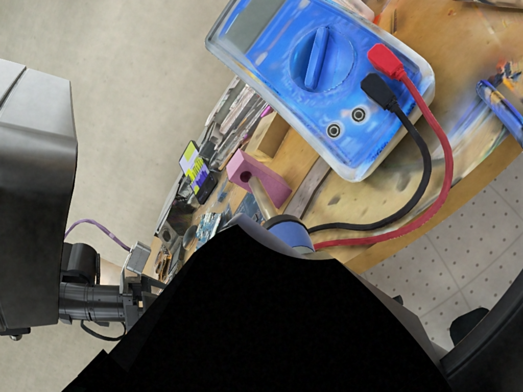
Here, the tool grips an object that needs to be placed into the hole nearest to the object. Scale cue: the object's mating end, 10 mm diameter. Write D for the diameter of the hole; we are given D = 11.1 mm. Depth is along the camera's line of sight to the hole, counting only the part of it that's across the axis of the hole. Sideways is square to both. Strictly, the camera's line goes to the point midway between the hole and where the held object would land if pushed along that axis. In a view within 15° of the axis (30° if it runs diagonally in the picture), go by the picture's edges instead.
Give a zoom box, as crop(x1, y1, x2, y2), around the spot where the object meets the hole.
crop(200, 150, 300, 250)
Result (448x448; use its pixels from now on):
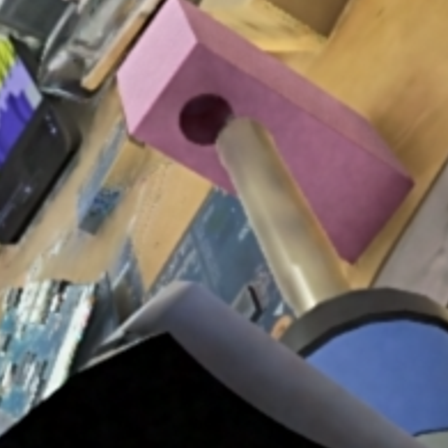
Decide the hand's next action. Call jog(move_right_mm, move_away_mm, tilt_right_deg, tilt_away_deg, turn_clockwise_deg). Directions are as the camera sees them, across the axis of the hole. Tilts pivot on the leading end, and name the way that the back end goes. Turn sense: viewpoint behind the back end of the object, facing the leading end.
jog(-4.5, -0.1, -1, 2, 0)
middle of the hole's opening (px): x=206, y=119
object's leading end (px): x=229, y=115
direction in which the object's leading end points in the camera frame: [-0.19, -0.38, 0.90]
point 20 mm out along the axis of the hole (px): x=222, y=158
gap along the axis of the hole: 3 mm
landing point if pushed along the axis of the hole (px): x=227, y=111
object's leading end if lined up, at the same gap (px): x=208, y=124
